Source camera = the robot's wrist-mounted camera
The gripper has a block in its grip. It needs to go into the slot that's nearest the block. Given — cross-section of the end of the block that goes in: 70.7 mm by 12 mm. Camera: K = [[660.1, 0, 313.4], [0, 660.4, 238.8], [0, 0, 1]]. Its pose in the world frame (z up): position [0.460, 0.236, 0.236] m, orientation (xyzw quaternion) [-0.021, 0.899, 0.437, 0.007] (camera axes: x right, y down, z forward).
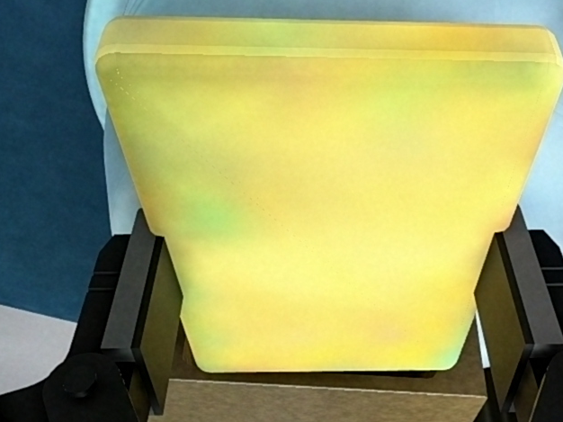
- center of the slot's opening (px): [311, 350]
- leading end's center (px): [325, 354]
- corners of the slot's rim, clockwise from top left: [188, 322], [434, 336], [438, 379], [180, 364]
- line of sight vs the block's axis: 27°
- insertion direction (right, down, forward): [-0.06, 0.62, 0.79]
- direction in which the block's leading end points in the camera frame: [0.00, 0.60, 0.80]
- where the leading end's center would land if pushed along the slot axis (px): [324, 363]

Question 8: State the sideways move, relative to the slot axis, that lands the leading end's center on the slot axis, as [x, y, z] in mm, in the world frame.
[3.9, -0.1, -3.8]

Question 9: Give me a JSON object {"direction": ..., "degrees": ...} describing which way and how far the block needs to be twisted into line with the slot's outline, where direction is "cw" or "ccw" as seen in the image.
{"direction": "cw", "degrees": 2}

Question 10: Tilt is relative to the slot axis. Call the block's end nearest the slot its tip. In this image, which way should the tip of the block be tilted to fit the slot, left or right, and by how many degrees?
Left, 3 degrees

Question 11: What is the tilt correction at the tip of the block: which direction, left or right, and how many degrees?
Left, 3°

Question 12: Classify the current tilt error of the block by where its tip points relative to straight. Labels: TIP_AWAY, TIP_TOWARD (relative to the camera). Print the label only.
TIP_AWAY

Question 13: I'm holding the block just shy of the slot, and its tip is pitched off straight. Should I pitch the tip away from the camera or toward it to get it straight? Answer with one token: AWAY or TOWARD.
TOWARD

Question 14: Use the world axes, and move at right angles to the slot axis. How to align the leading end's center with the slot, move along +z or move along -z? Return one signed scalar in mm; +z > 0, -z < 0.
-3.8

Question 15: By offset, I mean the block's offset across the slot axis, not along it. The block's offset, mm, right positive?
4.2 mm

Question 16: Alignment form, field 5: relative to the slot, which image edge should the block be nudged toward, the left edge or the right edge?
Left edge

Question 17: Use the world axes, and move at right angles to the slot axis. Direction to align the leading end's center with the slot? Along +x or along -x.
+x

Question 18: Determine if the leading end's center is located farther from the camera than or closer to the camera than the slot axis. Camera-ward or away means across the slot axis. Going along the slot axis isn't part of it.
closer

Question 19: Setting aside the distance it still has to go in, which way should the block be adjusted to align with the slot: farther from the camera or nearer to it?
Farther
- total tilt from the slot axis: 4°
